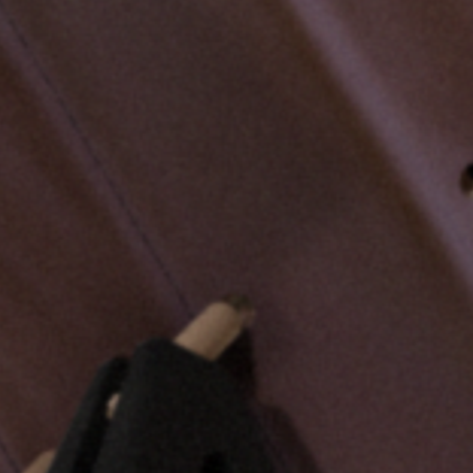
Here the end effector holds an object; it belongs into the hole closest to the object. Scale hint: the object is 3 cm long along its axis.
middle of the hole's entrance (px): (236, 311)
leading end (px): (225, 318)
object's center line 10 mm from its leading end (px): (195, 348)
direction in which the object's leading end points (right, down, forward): [0.44, -0.23, 0.87]
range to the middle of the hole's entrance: 16.0 cm
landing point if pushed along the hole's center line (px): (227, 315)

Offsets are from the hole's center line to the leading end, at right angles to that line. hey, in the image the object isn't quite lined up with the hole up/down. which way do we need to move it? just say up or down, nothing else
up

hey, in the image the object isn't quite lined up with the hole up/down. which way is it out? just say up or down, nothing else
down

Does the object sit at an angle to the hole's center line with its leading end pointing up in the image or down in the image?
up

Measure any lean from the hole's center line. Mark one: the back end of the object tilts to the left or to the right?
left

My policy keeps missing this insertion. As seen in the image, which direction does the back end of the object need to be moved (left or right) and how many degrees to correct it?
Right, 7 degrees
